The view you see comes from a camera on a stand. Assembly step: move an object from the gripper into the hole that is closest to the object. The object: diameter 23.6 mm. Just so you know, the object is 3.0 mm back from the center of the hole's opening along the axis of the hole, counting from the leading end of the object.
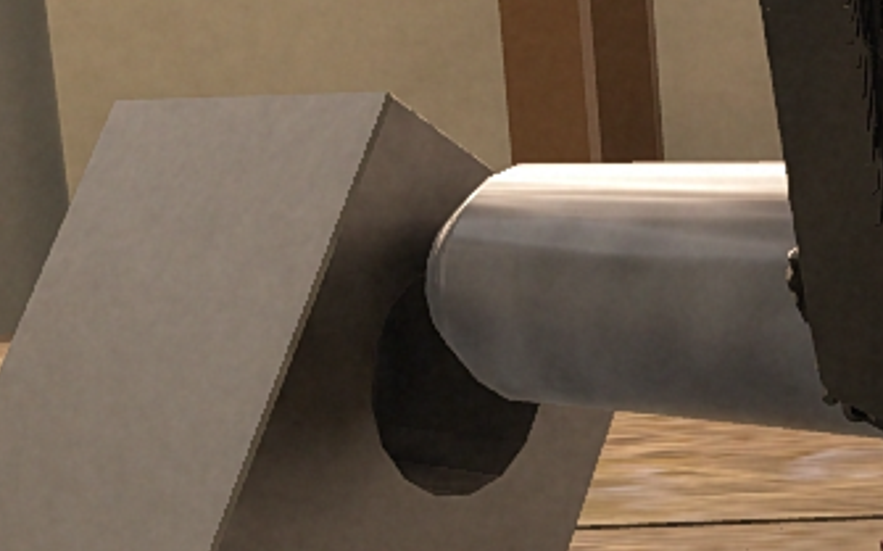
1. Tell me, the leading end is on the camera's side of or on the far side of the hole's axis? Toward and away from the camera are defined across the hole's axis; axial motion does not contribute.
Camera's side
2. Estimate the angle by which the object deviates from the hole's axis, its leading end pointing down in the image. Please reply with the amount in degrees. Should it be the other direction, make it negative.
0
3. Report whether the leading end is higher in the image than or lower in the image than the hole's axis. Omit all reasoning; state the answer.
Higher
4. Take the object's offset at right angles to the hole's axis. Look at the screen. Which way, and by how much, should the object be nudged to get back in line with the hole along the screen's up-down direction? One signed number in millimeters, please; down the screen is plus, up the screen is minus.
+10 mm
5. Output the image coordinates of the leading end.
(474,279)
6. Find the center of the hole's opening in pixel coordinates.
(460,378)
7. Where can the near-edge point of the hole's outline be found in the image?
(370,373)
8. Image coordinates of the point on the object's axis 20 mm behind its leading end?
(620,287)
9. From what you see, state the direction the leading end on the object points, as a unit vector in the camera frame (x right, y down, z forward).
[-0.75, -0.05, 0.66]
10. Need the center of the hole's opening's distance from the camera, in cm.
20.8 cm
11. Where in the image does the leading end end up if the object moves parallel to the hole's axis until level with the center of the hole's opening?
(454,278)
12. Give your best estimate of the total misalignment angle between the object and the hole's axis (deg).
0 degrees
